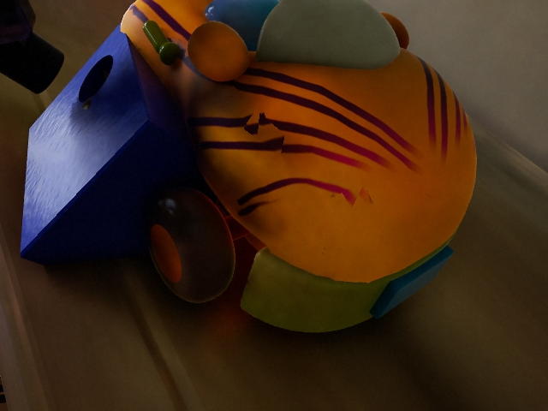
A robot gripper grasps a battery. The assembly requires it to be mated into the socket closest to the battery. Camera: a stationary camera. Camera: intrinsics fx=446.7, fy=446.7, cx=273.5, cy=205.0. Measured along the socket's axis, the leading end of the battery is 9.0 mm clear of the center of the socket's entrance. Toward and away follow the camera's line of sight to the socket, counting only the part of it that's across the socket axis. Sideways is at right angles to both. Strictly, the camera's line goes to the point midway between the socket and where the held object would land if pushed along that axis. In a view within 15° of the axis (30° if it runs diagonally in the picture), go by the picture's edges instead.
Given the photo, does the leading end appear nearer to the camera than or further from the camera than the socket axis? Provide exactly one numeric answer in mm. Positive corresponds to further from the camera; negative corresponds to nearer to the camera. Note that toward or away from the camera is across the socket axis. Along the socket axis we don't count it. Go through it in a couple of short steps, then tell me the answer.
Leading end at [50, 73], socket at [95, 78]
Gap along the axis ≈ 9.0 mm
Pushed straight in, it lands at [79, 92]
Its miss has a component of 5.9 px further from the camera
Scale that way ≈ 1.13 px/mm
Offset = 5.9 / 1.13 = 5.2 mm
So: 5.2
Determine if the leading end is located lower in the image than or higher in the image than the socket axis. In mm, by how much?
Lower, 6.0 mm
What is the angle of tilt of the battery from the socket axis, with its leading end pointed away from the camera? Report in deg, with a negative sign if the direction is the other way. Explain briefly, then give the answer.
If it were straight, the battery would be seen about 76° from end-on
It's seen about 77° from end-on
Its tail end leans 77 - 76 = 1° further from the camera, so its leading end points nearer to the camera
So: -1
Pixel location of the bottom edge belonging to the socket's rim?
[80, 101]
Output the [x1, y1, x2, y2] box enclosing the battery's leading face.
[35, 52, 65, 94]
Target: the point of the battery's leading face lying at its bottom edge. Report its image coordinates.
[36, 94]
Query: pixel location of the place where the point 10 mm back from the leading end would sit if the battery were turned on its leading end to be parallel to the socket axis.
[14, 51]
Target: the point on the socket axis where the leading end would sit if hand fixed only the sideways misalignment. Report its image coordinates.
[66, 58]
